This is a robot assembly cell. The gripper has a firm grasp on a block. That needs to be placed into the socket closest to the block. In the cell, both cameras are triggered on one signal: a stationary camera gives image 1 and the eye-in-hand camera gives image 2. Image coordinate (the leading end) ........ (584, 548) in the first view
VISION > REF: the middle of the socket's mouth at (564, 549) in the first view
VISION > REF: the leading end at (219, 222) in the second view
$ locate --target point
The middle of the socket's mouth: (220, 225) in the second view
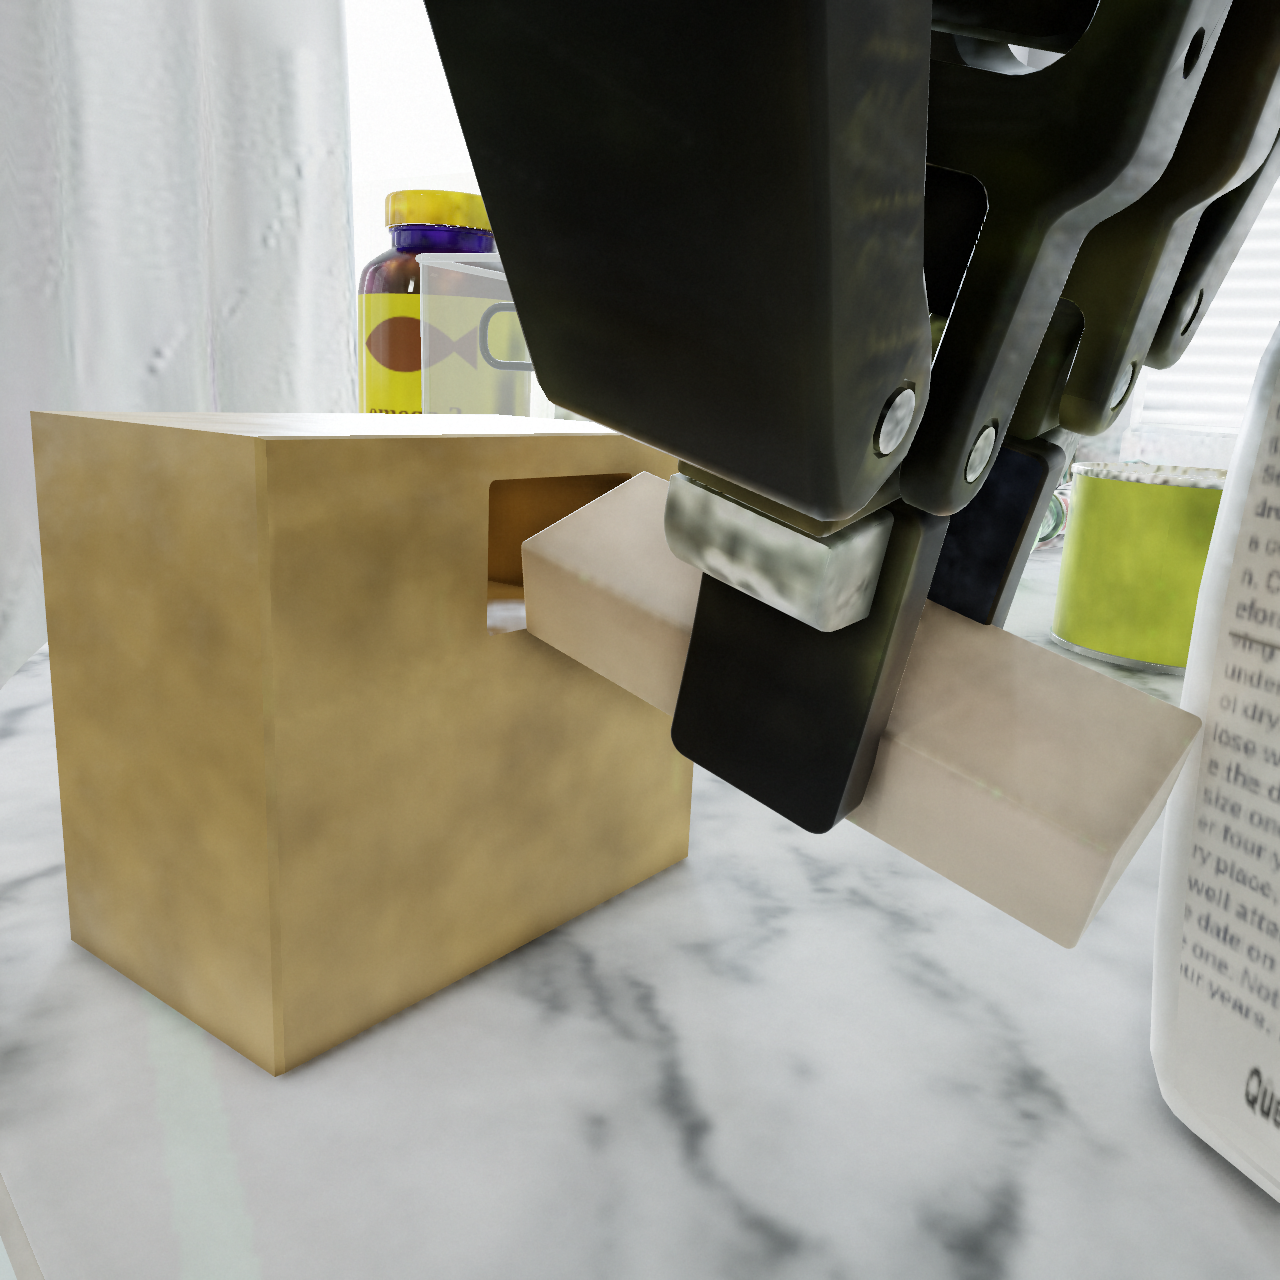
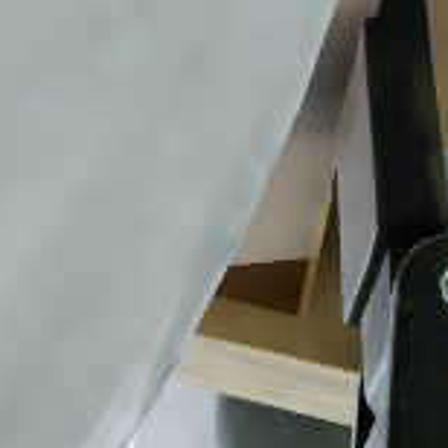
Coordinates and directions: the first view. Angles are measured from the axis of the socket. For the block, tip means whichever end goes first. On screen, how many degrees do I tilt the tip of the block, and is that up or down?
15°, down
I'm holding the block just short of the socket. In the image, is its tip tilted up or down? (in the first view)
Up
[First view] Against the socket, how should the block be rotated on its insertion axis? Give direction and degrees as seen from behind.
Clockwise 21°
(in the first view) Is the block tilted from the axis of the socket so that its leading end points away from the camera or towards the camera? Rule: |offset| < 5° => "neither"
neither
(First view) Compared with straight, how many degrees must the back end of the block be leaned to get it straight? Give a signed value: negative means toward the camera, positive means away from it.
-3°
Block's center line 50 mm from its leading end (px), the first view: (907, 713)
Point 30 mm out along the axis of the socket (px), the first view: (748, 580)
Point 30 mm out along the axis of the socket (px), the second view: (224, 157)
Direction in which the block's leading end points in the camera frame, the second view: [-0.09, 0.67, 0.74]
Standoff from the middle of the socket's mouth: 3.6 mm
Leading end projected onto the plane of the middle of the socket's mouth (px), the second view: (219, 229)
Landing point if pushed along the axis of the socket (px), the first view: (564, 545)
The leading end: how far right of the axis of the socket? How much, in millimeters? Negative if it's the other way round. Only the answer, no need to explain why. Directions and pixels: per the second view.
-0.2
